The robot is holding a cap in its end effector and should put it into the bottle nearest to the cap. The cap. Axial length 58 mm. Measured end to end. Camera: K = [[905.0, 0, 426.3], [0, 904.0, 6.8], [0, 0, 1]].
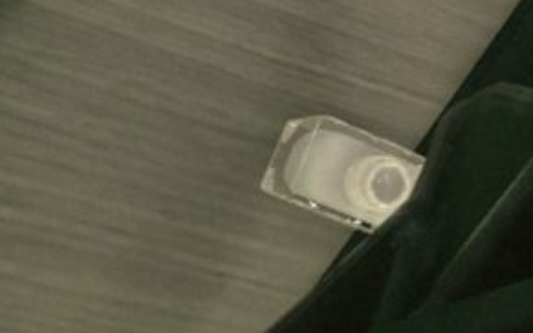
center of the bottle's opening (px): [388, 184]

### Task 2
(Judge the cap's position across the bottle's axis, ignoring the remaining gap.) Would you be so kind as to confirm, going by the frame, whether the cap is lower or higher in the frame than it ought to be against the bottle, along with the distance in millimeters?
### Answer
Higher, 3.1 mm

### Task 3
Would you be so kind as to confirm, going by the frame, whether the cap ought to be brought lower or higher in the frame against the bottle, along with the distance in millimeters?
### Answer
Lower, 3.1 mm

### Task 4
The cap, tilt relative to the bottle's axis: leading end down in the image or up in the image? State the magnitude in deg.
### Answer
Can't tell exactly from this view: probably between 12 degrees up and 25 degrees down. I'd look again from closer, or from another side.

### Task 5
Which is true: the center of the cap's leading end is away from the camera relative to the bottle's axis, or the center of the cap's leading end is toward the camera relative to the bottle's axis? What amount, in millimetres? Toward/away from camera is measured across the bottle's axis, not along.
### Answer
away, 4.0 mm

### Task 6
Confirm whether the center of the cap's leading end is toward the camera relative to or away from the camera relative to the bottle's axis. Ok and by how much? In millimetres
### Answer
away, 4.0 mm
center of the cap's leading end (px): [410, 172]
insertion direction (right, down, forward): [-0.39, 0.13, 0.91]
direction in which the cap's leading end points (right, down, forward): [-0.55, 0.09, 0.83]
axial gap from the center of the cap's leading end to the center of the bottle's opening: 1.5 mm
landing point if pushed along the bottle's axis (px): [408, 171]

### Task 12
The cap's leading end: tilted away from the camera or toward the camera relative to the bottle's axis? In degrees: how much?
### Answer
Unclear from this view: somewhere between 22 degrees toward and 19 degrees away. I'd look again from closer, or from another side.
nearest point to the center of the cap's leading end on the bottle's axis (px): [391, 185]
